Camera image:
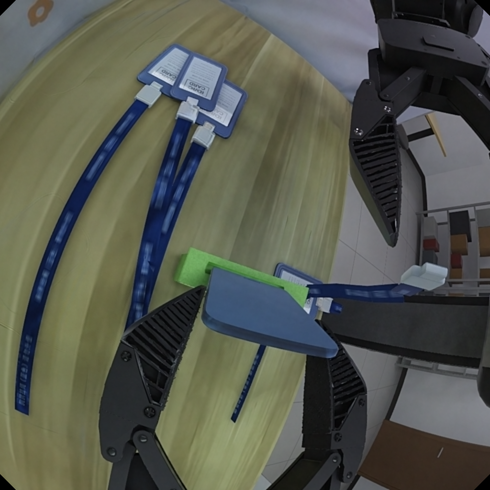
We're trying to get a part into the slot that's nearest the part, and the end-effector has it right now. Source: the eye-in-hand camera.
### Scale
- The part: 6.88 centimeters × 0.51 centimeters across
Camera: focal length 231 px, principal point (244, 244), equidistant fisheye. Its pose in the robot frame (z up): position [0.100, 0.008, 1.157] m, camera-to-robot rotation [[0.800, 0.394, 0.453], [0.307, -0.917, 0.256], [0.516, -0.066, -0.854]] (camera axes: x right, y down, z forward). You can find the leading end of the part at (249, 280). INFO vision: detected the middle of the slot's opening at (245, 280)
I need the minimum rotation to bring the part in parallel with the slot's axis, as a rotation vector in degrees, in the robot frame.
[-17, 0, -6]

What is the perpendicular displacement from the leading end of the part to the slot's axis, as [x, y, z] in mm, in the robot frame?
[-2.4, -0.4, -0.9]

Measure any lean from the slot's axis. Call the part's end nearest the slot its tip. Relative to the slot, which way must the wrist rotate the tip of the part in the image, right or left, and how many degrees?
Left, 6 degrees

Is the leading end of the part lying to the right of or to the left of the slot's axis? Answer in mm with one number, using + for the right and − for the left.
2.5

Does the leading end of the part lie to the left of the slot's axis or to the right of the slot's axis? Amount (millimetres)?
2.5 mm right

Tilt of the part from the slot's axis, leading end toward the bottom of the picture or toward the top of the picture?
Up

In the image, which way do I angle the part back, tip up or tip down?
Tip down

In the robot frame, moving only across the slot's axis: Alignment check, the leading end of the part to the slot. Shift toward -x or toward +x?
-x

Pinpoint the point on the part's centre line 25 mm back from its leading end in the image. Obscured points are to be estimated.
(253, 288)

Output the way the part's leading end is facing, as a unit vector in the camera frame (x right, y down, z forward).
[-0.10, -0.09, 0.99]

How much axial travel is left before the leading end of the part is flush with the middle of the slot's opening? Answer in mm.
Unclear from nearly end-on: roughly 0 to 14 mm. A look from the side would settle it.

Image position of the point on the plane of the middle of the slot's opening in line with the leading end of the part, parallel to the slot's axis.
(248, 280)
